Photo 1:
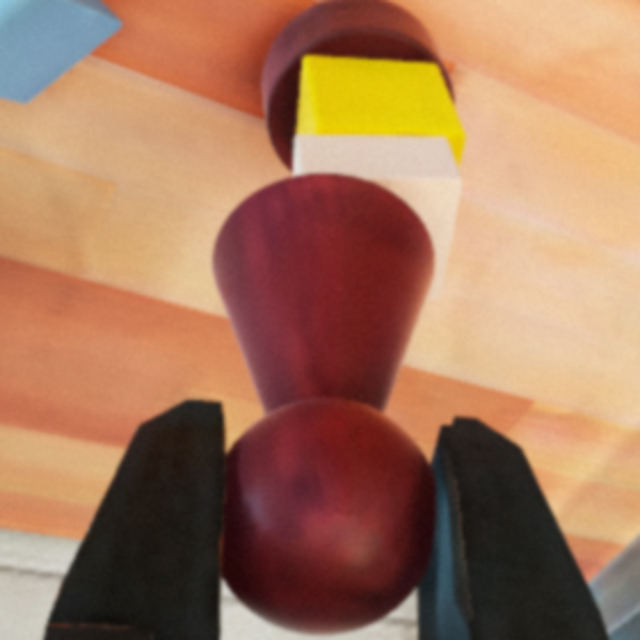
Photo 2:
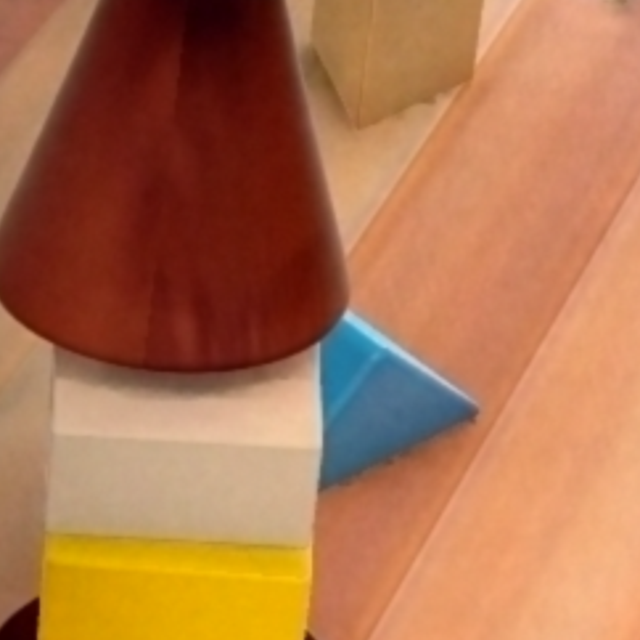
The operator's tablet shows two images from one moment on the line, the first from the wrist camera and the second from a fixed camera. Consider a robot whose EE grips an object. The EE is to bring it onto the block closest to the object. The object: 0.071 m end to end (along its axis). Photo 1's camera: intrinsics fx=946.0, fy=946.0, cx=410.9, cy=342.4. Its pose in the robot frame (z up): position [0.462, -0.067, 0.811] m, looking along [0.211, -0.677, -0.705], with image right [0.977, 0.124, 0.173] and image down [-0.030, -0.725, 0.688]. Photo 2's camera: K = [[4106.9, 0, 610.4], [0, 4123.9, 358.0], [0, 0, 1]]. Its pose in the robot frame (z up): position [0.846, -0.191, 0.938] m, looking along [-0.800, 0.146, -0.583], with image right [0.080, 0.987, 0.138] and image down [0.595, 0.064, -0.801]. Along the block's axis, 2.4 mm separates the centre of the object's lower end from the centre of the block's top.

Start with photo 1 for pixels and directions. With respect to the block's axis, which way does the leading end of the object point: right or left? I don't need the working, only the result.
Right
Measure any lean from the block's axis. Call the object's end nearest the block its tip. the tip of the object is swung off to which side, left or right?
right
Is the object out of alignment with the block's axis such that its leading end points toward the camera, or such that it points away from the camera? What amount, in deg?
Away, 1.5°
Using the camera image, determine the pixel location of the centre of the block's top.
(376, 244)
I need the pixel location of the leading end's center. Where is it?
(324, 263)
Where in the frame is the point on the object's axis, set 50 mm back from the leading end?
(327, 485)
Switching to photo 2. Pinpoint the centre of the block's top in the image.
(188, 356)
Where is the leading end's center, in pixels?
(168, 284)
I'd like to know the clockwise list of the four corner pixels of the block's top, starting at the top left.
(56, 269), (318, 287), (325, 447), (48, 430)
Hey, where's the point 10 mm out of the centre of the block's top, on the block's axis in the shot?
(195, 280)
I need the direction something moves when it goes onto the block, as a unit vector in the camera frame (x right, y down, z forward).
[-0.14, 0.80, 0.58]
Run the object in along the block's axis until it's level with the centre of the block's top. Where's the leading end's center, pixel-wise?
(166, 302)
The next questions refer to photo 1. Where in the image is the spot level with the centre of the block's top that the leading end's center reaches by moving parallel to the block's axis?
(323, 254)
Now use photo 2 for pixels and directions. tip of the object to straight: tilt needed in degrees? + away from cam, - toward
+5.8°
